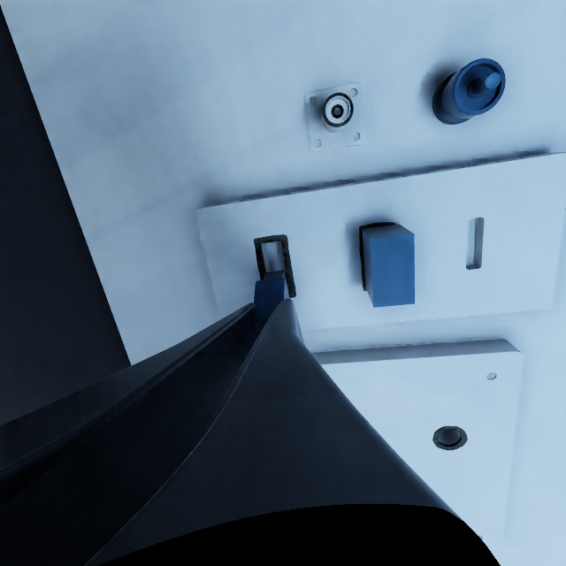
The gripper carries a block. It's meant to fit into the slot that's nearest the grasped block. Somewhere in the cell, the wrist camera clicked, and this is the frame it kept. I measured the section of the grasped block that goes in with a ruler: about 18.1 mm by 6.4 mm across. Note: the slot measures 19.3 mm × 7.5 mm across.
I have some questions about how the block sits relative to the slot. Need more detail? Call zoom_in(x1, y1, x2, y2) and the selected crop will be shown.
zoom_in(200, 200, 350, 350)
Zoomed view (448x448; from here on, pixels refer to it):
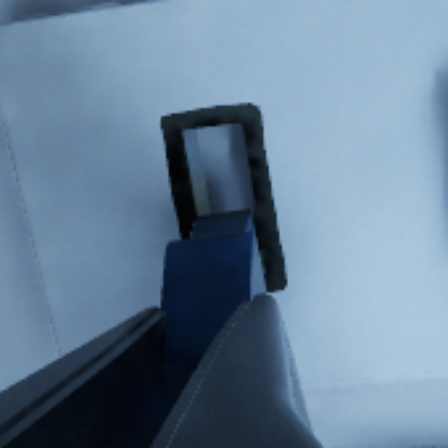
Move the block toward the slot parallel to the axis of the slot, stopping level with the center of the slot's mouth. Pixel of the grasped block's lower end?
(241, 272)
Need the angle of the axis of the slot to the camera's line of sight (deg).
19°
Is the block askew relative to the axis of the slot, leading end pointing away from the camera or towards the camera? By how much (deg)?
towards, 4°
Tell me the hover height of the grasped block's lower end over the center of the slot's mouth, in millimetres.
3 mm
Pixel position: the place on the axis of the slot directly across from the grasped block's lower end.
(220, 213)
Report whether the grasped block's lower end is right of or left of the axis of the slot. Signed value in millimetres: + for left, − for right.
-5
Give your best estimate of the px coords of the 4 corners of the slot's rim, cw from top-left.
(179, 129), (243, 121), (266, 276), (206, 282)
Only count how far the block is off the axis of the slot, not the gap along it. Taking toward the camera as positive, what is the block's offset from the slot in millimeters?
-7 mm
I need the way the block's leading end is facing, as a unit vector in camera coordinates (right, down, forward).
[0.09, -0.41, 0.91]
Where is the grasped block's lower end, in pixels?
(237, 282)
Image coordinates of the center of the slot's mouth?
(224, 204)
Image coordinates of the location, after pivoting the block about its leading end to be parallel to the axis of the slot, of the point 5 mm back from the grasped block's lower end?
(232, 299)
